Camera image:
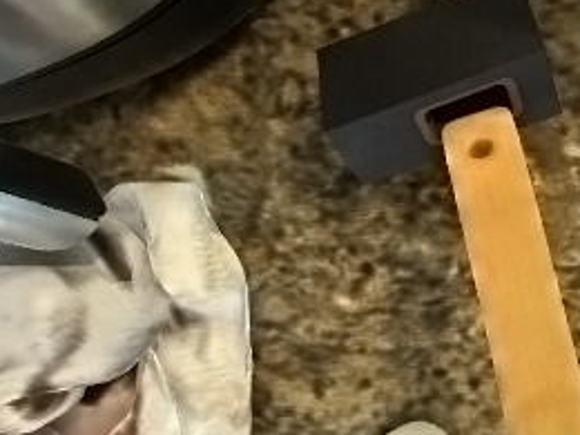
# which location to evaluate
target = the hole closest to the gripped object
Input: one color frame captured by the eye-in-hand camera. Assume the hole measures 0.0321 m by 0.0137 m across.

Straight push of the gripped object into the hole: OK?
Not yet. Roll the gripped object 2 degrees anticlockwise, as seen from its tail end. Then push it straight in.
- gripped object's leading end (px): [476, 120]
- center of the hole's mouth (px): [469, 113]
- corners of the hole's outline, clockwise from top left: [421, 112], [504, 81], [515, 113], [437, 142]
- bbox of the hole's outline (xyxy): [421, 81, 515, 142]
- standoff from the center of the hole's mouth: 4.2 mm
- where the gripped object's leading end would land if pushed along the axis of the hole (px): [474, 113]
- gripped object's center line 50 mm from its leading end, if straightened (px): [501, 221]
